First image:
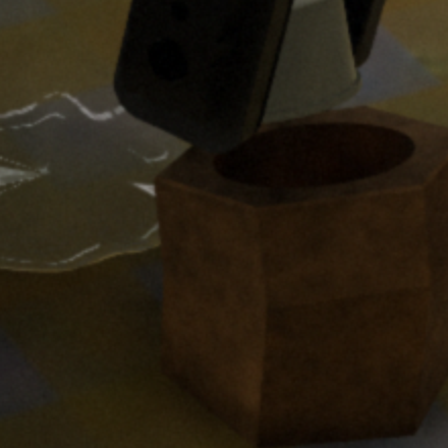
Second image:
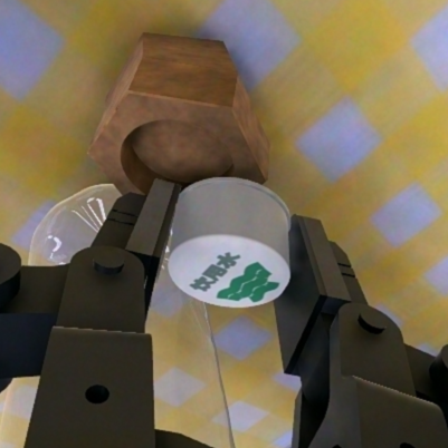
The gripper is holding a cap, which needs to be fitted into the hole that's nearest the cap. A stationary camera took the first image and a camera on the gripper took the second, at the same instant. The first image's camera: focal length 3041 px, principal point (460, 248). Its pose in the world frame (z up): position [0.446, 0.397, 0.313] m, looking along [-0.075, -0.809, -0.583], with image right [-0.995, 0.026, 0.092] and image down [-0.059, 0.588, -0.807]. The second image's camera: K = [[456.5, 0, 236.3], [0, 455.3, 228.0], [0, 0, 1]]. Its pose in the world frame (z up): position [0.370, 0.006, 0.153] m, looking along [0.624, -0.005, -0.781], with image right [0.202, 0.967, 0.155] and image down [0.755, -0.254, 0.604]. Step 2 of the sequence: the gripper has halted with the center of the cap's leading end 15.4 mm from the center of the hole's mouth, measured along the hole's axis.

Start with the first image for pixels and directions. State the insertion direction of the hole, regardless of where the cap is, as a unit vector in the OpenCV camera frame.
[0.07, 0.94, 0.34]
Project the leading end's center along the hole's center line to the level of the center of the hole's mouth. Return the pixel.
(269, 189)
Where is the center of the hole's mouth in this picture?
(313, 154)
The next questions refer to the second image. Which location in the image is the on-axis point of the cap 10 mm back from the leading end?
(227, 249)
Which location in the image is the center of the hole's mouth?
(177, 167)
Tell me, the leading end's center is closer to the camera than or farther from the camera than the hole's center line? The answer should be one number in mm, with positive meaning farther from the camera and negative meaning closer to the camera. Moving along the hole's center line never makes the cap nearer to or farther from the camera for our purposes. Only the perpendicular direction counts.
+0.1
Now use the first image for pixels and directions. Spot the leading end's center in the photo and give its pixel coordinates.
(260, 94)
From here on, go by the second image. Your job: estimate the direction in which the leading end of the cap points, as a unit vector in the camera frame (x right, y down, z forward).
[0.09, -0.77, 0.63]
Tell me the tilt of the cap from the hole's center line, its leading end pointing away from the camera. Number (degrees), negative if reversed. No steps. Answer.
-1
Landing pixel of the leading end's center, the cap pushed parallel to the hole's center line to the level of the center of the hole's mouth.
(236, 179)
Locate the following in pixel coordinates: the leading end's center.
(231, 219)
